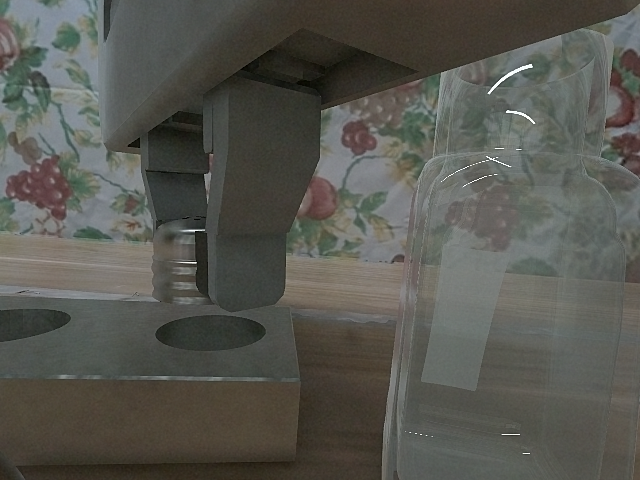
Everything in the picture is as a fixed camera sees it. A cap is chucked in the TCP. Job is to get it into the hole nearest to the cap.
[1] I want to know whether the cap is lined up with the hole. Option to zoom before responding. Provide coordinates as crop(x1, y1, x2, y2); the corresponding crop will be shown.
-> crop(100, 150, 340, 390)
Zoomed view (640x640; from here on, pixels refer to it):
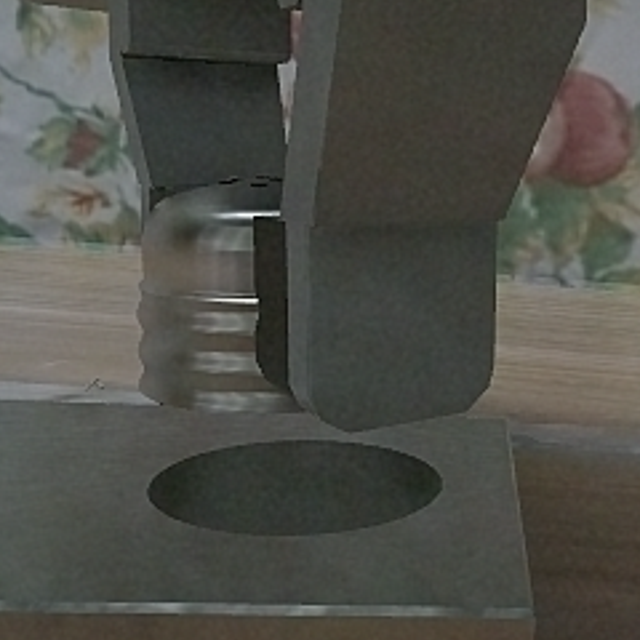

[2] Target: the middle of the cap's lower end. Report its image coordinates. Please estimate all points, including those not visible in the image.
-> [296, 372]

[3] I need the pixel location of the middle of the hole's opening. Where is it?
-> [301, 481]

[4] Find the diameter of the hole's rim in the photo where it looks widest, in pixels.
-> 295 px

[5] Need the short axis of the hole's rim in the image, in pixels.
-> 95 px

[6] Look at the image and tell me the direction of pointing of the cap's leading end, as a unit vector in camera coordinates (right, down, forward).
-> [-0.02, 0.99, 0.10]

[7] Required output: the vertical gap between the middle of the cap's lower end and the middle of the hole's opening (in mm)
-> 14 mm

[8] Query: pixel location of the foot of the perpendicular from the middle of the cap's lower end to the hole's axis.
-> [307, 365]

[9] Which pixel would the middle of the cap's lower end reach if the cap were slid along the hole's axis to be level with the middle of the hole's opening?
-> [290, 493]

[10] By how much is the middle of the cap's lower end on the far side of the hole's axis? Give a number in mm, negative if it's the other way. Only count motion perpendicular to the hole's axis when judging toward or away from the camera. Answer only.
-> -4

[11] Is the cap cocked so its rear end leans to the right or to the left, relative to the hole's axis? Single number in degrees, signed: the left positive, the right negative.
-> 4

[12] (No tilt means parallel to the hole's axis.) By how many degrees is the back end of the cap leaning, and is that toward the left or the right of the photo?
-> 4°, toward the left.

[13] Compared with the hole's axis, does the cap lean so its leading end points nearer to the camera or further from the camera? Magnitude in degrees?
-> Further, 1 degree
